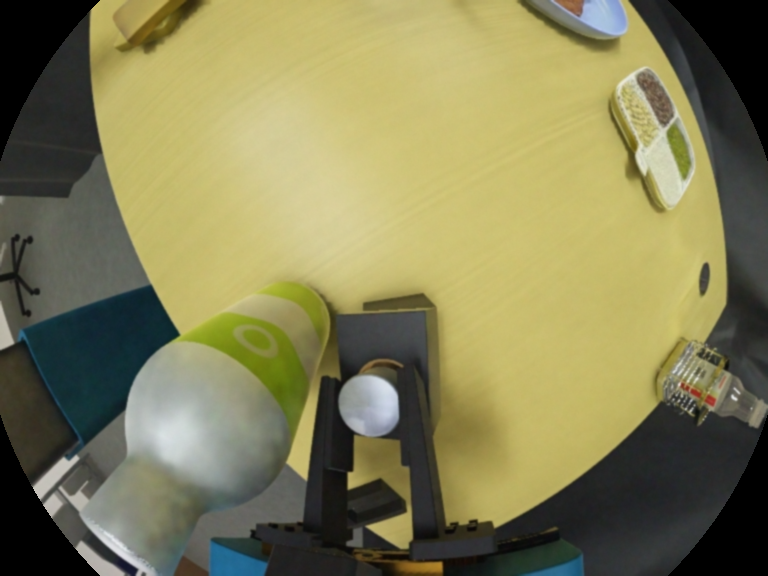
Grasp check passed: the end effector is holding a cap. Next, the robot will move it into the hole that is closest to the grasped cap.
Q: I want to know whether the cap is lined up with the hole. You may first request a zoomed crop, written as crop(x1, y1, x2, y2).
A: crop(330, 320, 470, 460)
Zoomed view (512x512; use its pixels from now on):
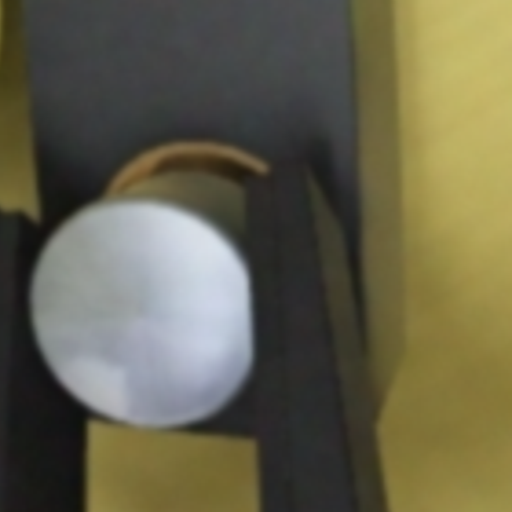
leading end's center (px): (191, 273)
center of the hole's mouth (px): (203, 259)
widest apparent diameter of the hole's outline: 220 px
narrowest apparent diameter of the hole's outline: 195 px
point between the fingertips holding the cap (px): (159, 226)
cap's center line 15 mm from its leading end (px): (159, 302)
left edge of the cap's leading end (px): (90, 262)
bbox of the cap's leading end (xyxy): [91, 170, 296, 372]
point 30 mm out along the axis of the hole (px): (120, 334)
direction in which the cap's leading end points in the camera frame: [0.25, 0.13, 0.96]
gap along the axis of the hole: 11.1 mm
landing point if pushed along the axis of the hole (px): (217, 249)

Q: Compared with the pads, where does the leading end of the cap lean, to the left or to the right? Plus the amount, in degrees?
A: 0°

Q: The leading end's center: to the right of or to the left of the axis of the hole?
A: right

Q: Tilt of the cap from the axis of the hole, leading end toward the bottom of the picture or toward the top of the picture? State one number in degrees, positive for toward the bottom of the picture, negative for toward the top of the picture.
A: 6

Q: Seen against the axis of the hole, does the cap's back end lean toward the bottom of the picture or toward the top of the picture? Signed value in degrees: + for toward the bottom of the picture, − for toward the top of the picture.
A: -6

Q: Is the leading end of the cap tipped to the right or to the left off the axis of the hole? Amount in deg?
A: 5° left

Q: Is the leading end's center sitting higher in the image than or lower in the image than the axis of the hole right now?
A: higher
